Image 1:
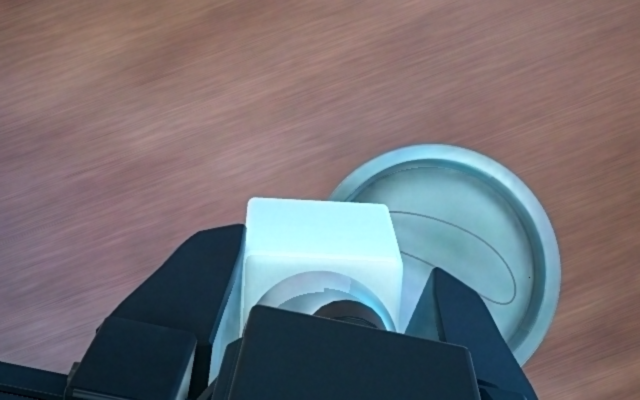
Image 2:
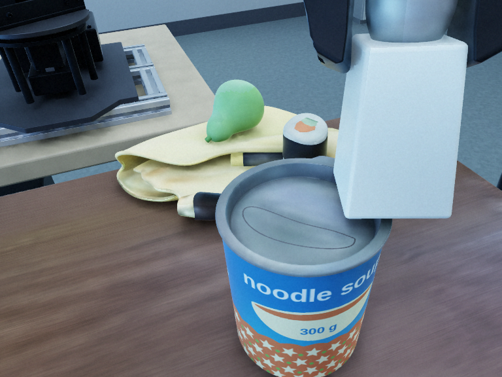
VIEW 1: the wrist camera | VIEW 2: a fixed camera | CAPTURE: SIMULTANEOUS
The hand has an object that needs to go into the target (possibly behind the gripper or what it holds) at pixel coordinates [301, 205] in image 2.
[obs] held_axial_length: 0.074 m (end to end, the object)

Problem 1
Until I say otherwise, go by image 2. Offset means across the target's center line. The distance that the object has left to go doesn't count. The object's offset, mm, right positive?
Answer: 30.1 mm
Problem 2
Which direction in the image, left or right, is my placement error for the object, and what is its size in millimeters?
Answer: Right, 30.1 mm
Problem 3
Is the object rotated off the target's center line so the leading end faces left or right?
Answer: Right
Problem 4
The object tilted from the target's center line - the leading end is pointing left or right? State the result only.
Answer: Right
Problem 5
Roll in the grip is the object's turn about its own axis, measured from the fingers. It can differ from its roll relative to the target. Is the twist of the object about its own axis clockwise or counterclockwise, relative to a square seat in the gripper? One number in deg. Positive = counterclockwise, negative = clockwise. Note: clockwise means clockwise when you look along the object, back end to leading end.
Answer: 9
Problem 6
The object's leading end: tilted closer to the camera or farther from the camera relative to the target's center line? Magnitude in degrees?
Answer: Closer, 10°
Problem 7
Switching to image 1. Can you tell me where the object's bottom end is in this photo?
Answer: (314, 272)
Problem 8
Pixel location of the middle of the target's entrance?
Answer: (434, 270)
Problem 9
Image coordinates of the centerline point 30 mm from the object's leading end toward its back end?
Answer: (316, 300)
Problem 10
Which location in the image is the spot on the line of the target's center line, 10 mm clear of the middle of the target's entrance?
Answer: (441, 271)
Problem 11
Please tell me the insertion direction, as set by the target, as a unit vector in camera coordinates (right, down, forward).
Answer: [-0.02, 0.07, 1.00]
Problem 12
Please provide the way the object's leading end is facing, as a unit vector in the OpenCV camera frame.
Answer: [-0.02, -0.10, 0.99]
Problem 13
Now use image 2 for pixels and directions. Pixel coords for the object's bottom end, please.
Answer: (385, 193)
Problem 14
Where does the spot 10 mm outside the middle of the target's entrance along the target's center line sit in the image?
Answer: (302, 185)
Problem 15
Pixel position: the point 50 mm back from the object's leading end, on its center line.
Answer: (402, 54)
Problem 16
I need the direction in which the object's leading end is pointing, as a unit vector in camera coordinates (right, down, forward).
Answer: [0.05, 0.88, 0.47]
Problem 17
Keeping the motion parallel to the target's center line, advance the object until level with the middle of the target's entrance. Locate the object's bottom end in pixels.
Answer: (383, 202)
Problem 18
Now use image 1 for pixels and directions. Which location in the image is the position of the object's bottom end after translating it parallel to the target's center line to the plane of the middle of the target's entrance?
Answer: (314, 271)
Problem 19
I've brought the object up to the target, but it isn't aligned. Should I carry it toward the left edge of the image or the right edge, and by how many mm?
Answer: The right edge, 31.0 mm
